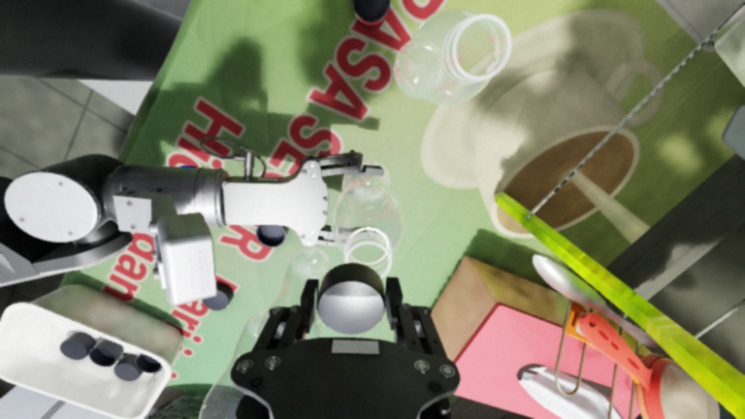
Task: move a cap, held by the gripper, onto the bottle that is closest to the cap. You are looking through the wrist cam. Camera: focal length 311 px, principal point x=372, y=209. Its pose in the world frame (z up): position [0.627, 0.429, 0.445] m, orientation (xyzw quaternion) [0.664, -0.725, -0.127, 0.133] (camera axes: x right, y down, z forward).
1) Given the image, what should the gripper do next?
Move the cap 10.3 mm right and 5.4 mm towards the camera. Then guide it straight on.
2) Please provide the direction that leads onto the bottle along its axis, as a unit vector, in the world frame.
[0.00, 0.00, -1.00]
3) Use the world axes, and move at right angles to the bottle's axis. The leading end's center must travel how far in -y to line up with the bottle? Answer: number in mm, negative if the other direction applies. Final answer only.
10.8
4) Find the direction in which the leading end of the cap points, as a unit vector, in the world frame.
[0.01, 0.01, -1.00]
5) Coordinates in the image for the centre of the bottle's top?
x=368, y=263
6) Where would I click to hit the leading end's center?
x=352, y=290
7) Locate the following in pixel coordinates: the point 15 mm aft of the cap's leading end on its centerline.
x=351, y=305
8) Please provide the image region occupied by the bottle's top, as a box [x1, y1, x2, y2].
[344, 241, 392, 283]
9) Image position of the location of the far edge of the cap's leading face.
x=352, y=315
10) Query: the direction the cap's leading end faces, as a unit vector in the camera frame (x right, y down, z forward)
[-0.03, -0.37, 0.93]
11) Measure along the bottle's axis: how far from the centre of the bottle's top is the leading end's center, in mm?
23.9 mm
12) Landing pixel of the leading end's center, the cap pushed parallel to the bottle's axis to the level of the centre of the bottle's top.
x=353, y=269
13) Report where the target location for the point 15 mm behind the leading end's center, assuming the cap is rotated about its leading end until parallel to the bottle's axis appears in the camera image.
x=351, y=305
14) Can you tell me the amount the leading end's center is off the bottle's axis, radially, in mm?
11.6 mm
